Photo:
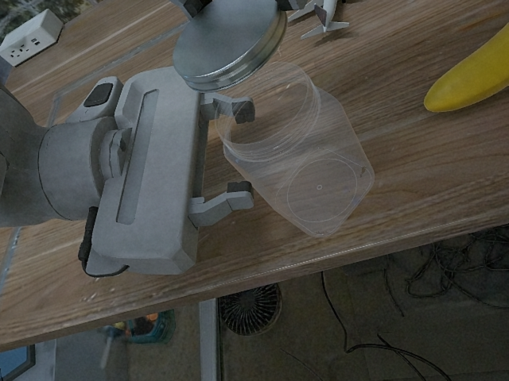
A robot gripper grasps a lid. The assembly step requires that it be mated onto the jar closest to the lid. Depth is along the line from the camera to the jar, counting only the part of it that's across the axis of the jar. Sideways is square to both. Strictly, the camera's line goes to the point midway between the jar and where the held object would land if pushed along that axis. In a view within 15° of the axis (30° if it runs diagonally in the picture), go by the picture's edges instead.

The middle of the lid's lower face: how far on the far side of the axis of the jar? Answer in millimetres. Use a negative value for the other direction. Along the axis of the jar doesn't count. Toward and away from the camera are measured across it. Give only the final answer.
23.9

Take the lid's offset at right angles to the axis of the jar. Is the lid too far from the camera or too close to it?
Too far from the camera, by 23.9 mm.

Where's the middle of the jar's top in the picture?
(259, 101)

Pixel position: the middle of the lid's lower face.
(233, 45)

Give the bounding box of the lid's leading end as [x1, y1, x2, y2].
[184, 1, 288, 93]

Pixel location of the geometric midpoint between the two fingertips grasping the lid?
(247, 11)

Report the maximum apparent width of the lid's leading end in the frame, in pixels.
123

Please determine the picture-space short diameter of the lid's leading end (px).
65

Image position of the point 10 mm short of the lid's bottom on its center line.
(225, 34)

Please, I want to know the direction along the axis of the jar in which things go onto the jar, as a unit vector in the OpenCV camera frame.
[0.46, 0.49, 0.74]

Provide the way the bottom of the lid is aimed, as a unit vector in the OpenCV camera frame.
[0.48, 0.48, 0.73]

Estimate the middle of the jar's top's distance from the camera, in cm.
30.5 cm

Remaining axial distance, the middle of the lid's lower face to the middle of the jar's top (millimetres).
34.1 mm

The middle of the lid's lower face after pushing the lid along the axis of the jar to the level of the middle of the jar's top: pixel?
(255, 79)
